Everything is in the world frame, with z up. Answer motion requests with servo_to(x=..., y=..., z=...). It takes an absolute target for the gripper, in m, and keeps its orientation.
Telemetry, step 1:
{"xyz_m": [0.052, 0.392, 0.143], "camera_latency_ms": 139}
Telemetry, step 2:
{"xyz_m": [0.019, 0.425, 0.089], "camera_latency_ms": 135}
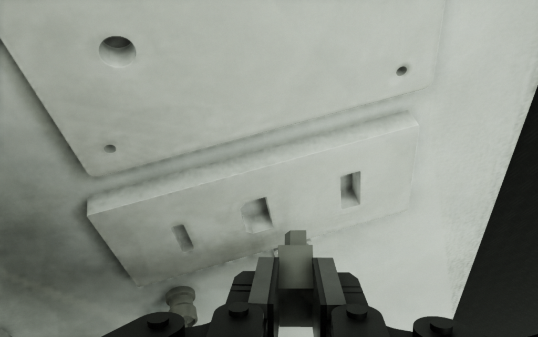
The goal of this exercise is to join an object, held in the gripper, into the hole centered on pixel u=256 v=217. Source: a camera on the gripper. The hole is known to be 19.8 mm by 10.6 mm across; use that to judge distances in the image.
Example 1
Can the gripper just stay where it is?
servo_to(x=0.019, y=0.425, z=0.089)
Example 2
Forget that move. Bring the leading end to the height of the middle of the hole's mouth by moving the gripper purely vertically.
servo_to(x=0.019, y=0.425, z=0.076)
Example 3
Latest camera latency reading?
135 ms
